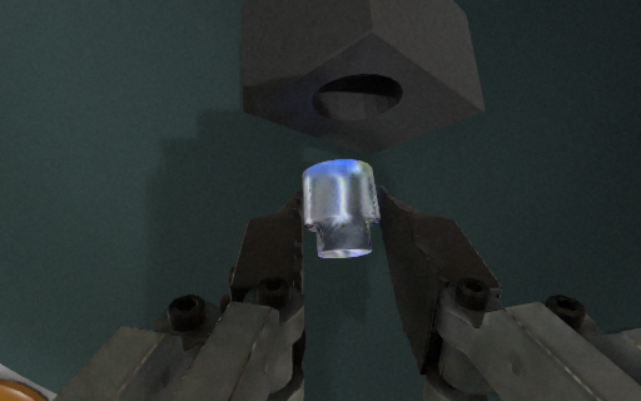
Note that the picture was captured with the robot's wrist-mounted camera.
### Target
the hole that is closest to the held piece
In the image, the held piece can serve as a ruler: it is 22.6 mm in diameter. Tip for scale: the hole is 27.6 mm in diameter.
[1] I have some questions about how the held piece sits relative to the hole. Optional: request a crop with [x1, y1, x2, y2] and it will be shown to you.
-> [160, 70, 440, 350]
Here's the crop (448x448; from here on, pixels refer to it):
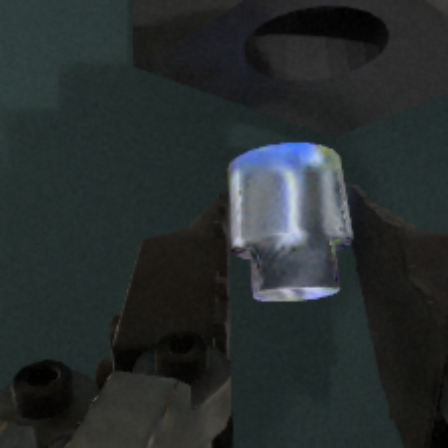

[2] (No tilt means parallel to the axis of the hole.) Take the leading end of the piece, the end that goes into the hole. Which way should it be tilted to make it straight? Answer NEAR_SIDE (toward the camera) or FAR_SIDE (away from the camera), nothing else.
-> NEAR_SIDE

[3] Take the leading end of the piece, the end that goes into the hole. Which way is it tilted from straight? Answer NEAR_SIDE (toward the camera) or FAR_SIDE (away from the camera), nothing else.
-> FAR_SIDE

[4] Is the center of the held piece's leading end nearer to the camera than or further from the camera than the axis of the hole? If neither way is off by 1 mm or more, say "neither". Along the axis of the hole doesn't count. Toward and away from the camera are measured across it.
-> Further

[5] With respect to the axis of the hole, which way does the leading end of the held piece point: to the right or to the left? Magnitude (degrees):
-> 1° left
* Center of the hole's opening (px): (315, 47)
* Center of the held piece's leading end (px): (283, 161)
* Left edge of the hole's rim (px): (242, 55)
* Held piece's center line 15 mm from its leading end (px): (291, 235)
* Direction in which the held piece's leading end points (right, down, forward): [-0.08, -0.95, 0.31]
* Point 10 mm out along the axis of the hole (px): (320, 95)
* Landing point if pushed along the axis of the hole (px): (275, 71)
